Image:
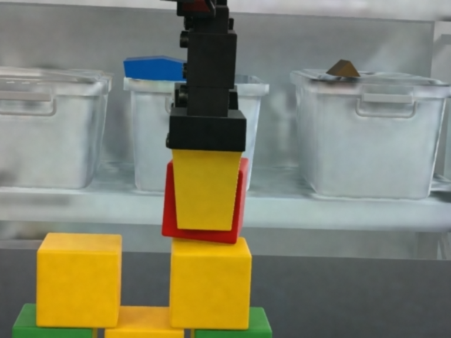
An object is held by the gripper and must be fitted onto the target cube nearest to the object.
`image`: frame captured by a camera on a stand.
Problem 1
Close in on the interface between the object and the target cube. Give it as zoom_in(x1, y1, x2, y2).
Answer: zoom_in(140, 150, 320, 330)
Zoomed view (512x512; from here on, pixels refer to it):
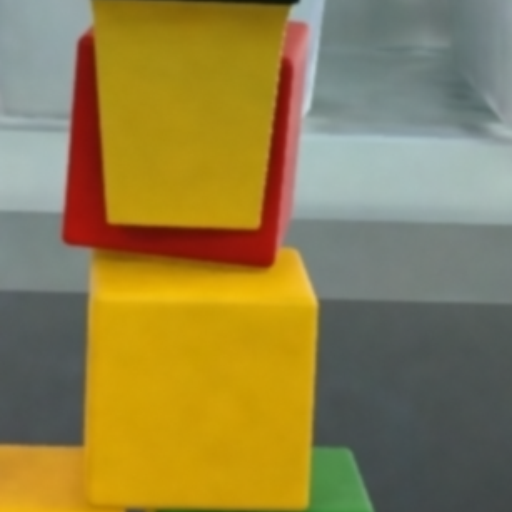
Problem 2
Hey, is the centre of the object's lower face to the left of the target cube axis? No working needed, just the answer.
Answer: Yes
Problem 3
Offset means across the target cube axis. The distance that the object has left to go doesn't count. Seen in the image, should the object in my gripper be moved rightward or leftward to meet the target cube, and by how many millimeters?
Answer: Rightward, 3.1 mm
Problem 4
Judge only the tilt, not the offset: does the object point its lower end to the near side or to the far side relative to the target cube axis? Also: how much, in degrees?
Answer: 2.5° to the far side
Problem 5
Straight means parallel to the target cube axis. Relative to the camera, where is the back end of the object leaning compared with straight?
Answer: Toward the camera
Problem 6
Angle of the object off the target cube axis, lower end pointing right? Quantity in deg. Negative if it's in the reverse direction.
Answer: -2.7
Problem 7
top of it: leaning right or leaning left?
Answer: right
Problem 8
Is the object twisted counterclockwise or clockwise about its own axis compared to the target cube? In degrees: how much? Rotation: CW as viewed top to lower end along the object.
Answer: 9.7° clockwise
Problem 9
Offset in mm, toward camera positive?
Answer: -15.5 mm
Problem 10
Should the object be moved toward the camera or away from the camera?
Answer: toward the camera
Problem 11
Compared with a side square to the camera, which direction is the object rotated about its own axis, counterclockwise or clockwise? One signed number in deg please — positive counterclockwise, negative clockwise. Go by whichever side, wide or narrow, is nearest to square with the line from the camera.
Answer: -6.0
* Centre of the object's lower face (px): (180, 231)
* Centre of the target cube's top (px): (200, 269)
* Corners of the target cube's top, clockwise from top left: (90, 241), (299, 246), (319, 299), (92, 293)
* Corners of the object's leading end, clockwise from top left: (94, 194), (292, 217), (273, 271), (59, 246)
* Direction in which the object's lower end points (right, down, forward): [-0.09, 0.98, 0.20]
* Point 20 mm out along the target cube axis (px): (206, 126)
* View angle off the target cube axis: 76.4°
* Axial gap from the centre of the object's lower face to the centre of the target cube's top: 1.7 mm
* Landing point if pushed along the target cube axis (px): (179, 242)
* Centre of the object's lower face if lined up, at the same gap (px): (201, 257)
